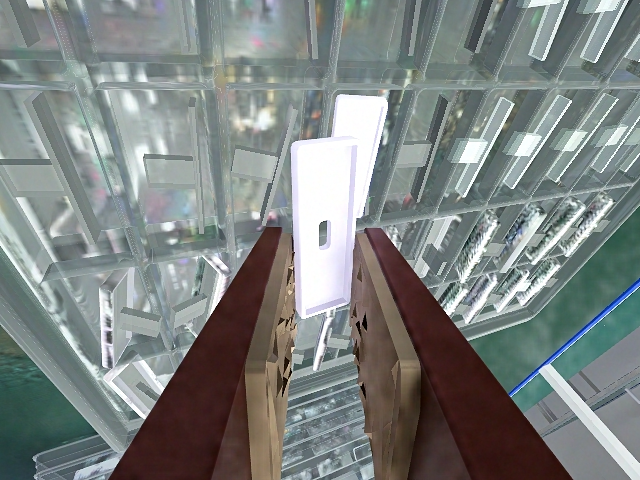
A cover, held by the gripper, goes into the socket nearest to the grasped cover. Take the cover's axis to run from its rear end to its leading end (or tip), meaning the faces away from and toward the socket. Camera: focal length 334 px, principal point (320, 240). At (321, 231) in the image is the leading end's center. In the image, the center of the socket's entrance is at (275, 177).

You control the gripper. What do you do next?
Tilt the cover's rear end 10.5° left and 10.2° away from the camera, pivoting on its leading end. Shift the cover 3.3 mm left. Then push it straight in.
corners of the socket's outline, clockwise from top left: (225, 89), (326, 89), (307, 233), (234, 245)
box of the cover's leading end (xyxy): [289, 134, 353, 311]
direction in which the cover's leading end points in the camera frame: [-0.45, -0.45, 0.77]
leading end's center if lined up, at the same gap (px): (307, 242)
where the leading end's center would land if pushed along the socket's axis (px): (285, 167)
